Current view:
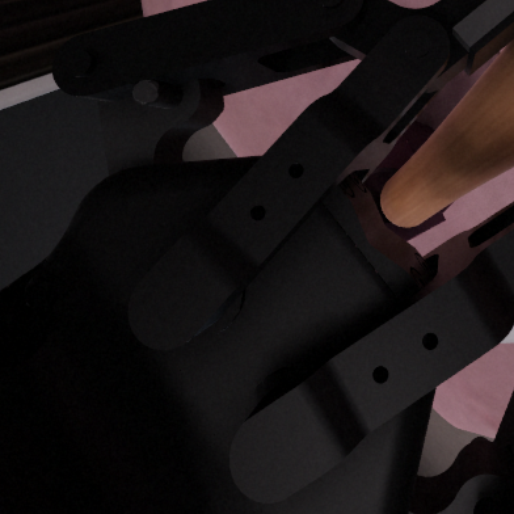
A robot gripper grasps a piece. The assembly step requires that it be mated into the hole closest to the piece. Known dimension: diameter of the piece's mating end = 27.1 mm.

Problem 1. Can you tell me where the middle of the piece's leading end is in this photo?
(405, 200)

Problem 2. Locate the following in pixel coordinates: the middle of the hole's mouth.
(387, 194)

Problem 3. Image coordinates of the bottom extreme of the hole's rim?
(385, 223)

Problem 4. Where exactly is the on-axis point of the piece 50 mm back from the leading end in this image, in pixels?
(440, 172)

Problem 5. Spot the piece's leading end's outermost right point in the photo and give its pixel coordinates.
(430, 202)

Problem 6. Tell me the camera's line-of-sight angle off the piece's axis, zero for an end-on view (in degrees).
21°

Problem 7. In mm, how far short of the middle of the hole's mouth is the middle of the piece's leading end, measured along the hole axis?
Hard to tell from nearly end-on: about 0 to 18 mm. A look from the side would help.

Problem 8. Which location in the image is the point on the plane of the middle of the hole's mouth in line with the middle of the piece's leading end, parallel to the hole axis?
(403, 202)

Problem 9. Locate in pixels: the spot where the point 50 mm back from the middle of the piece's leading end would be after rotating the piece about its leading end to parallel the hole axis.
(430, 182)

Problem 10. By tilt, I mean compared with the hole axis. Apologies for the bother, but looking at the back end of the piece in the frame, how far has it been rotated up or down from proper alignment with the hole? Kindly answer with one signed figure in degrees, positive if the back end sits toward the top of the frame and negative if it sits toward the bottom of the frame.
+5°

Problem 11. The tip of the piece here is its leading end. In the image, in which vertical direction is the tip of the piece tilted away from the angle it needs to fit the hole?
Down

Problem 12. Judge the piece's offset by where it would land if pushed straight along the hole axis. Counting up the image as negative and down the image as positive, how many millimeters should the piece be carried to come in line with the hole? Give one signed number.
-3.5 mm

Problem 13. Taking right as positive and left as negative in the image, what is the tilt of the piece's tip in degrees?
-5°

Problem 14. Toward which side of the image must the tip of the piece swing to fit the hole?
Right
